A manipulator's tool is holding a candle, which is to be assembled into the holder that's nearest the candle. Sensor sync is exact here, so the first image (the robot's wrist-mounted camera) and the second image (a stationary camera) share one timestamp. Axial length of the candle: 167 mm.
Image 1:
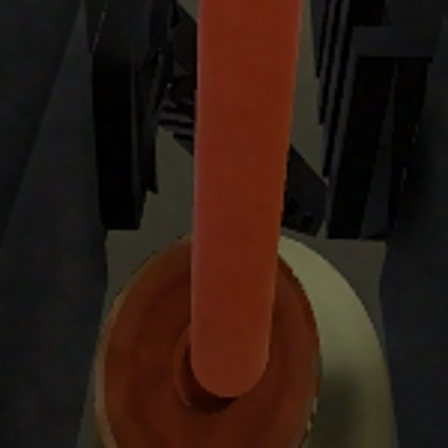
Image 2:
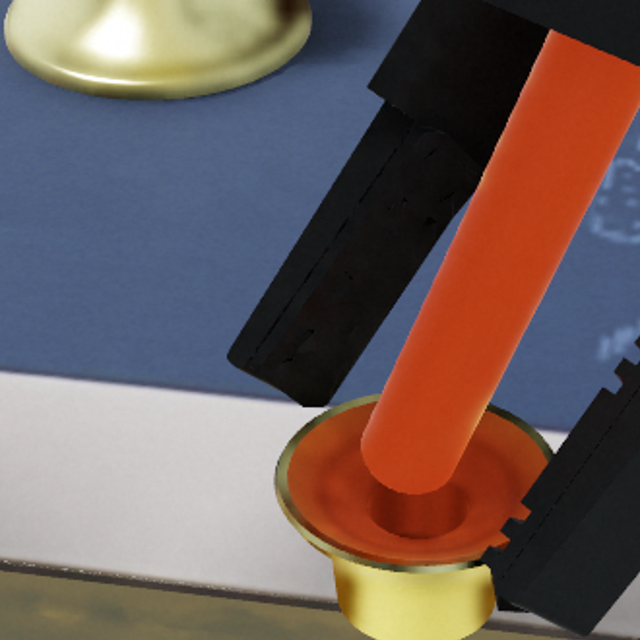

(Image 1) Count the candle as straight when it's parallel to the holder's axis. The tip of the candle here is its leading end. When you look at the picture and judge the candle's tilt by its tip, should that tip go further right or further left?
The tip should go further right.

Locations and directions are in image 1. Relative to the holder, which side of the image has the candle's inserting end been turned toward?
Left

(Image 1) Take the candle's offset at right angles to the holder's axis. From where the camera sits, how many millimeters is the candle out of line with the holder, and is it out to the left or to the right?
3.9 mm, to the right

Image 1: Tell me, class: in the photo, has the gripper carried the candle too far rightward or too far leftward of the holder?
It has carried it too far rightward.

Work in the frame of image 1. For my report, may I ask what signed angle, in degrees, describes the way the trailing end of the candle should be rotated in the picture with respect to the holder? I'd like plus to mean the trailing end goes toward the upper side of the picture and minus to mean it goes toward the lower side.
-20°

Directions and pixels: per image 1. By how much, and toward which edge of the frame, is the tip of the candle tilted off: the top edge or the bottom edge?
20° toward the bottom edge

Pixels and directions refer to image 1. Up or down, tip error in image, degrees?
Down 20°
